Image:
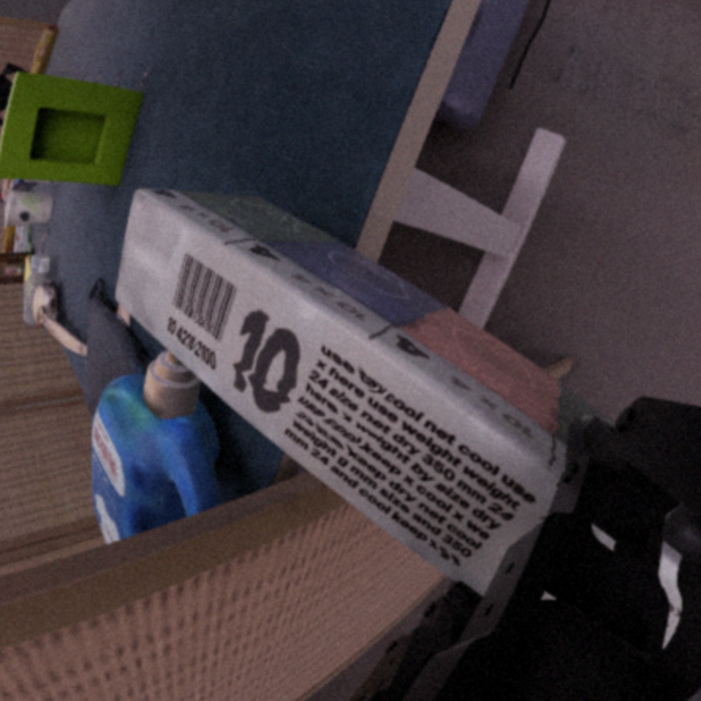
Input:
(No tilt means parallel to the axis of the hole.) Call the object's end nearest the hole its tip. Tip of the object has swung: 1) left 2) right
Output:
1

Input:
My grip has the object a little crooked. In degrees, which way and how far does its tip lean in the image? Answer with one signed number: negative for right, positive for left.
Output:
8.9°

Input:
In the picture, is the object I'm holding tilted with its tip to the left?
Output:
Yes

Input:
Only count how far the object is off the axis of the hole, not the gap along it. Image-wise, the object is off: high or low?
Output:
Low

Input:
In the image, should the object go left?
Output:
No

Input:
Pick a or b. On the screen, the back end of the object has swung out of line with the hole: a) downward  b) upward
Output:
a

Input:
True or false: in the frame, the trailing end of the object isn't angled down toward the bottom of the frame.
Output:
False

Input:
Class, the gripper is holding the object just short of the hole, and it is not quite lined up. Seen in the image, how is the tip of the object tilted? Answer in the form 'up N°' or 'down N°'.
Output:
up 10.8°
